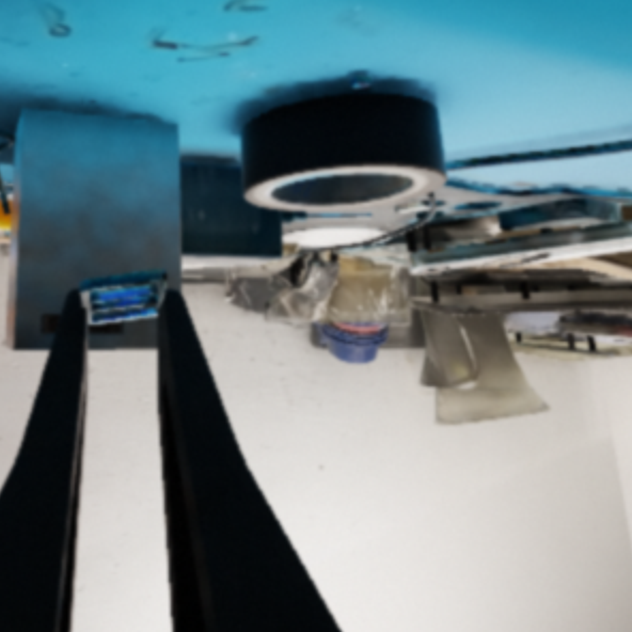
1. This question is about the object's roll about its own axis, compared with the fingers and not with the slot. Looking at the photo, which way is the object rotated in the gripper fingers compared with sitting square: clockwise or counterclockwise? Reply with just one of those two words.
counterclockwise
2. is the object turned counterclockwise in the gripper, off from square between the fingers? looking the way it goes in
yes
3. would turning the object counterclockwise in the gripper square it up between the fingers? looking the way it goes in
no
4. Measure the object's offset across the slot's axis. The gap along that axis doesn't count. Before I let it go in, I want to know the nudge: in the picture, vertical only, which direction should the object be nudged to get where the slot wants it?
Down
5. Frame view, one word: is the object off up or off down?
up
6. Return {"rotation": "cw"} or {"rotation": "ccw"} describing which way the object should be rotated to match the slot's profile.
{"rotation": "cw"}
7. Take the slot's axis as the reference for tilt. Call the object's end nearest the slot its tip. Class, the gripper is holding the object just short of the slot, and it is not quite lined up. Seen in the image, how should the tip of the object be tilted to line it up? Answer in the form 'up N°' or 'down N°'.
up 8°
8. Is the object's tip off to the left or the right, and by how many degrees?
The right, 10°
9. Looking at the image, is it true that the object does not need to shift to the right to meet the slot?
Yes
